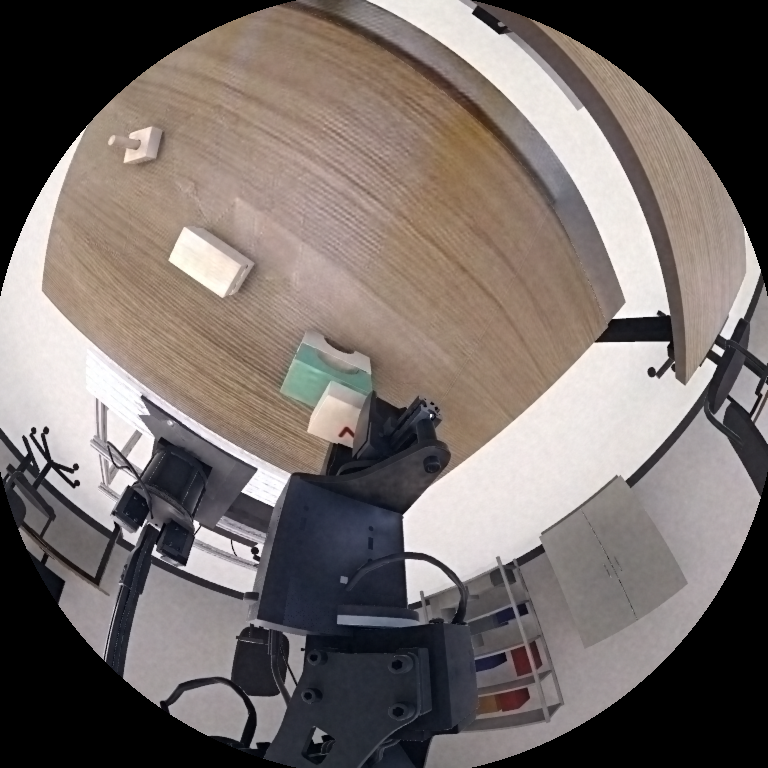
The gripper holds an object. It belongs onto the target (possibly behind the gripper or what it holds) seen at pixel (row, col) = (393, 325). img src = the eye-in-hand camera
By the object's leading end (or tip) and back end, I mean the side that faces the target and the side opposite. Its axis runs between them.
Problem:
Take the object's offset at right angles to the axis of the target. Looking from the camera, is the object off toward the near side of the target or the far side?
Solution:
Near side

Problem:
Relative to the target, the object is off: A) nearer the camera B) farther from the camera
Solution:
A

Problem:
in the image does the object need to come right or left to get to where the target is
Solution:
left

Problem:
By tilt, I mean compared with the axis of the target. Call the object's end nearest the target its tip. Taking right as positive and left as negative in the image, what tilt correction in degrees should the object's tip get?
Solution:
-3°
